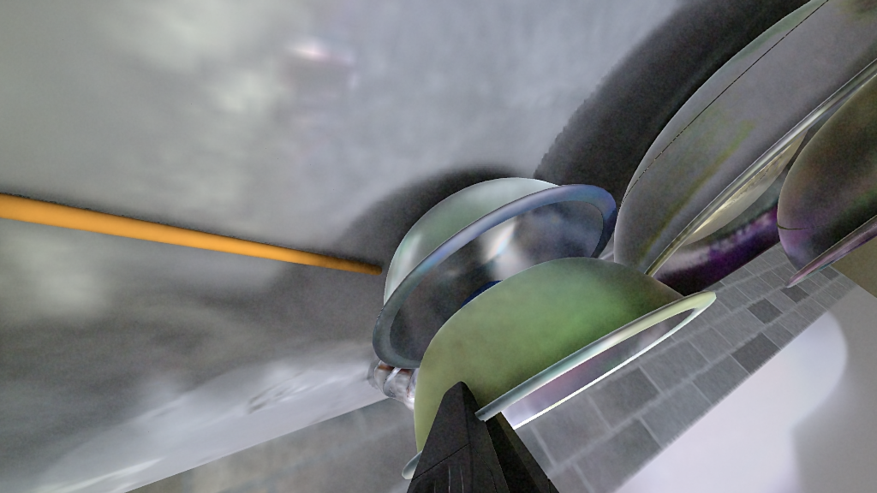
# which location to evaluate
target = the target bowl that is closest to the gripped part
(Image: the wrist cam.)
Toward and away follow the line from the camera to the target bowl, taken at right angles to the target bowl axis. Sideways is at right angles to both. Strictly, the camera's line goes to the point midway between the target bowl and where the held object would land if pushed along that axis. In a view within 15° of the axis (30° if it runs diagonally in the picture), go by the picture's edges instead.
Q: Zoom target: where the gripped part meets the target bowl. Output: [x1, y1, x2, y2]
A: [240, 53, 680, 493]
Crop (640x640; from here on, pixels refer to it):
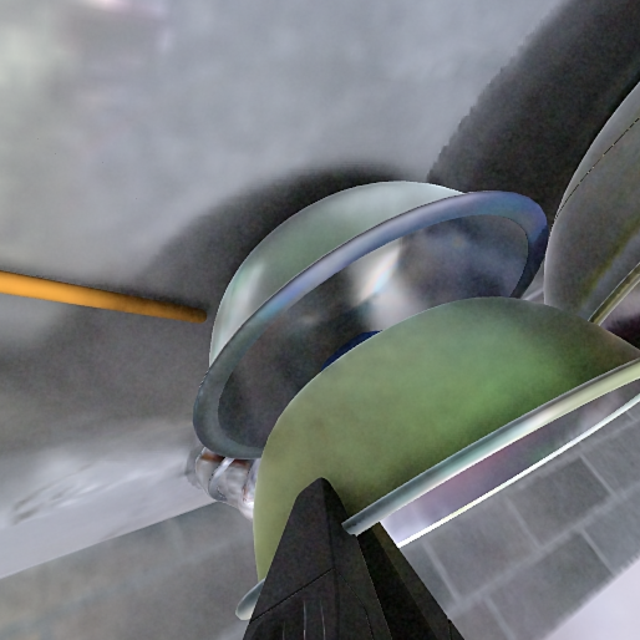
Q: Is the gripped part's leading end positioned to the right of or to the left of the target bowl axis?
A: Left
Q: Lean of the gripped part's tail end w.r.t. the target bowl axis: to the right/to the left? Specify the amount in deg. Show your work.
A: Leading end at (388,378)
50 mm back along its center line: (463,497)
If it were straight, that would be at (466,494)
The difference has a component of 4.4 px to the left
At about 2.84 px/mm, that's 4.4 / 2.84 = 1.5 mm
Its tail end leans asin(1.5 / 50) = 2° that way, so its leading end points to the right
Answer: 2° left
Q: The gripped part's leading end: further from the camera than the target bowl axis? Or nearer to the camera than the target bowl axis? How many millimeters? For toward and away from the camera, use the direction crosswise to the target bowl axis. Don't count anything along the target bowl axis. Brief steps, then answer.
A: Leading end at (388,378), target bowl at (382,351)
Gap along the axis ≈ 15.0 mm
Pushed straight in, it lands at (369,349)
Its miss has a component of 9.0 px nearer to the camera
Scale that way ≈ 0.87 px/mm
Offset = 9.0 / 0.87 = 10.3 mm
Answer: 10.3 mm nearer
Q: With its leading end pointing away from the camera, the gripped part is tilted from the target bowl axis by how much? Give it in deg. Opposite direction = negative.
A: -1
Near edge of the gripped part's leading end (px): (360,339)
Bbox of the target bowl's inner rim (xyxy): [216, 215, 532, 449]
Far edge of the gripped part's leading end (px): (407,404)
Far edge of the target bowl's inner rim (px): (409,393)
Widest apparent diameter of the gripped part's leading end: 262 px
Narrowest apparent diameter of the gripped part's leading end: 80 px
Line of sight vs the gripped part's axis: 73°
